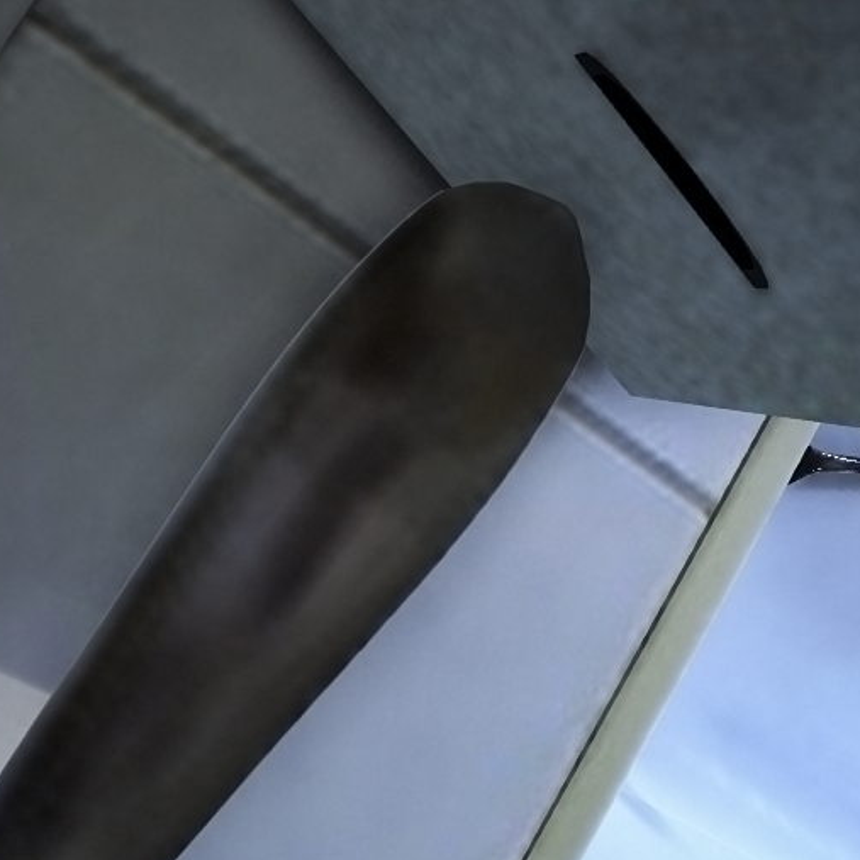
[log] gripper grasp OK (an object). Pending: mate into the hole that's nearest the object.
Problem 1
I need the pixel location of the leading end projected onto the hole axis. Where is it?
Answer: (628, 234)
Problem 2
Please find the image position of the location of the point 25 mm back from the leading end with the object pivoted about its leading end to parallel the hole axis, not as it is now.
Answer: (371, 422)
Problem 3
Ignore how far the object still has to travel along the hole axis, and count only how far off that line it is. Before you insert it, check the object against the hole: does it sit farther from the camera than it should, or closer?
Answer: Farther
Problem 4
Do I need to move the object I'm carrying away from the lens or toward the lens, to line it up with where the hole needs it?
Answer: I need to move it toward the lens.
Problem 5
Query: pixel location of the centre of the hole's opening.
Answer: (681, 174)
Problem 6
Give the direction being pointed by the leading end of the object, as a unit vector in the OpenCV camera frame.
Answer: [0.59, -0.73, 0.34]
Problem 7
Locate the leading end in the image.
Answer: (564, 210)
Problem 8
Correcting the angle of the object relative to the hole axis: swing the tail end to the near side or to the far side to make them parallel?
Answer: far side
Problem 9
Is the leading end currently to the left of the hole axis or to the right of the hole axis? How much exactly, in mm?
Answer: 5 mm left
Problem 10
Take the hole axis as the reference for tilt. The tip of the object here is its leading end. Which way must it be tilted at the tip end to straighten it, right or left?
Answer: right
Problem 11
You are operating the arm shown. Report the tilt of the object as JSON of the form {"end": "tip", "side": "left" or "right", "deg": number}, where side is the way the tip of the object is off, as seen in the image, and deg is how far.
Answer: {"end": "tip", "side": "left", "deg": 3.7}
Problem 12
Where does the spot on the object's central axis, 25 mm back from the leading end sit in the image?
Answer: (392, 428)
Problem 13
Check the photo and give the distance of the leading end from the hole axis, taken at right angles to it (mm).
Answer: 7
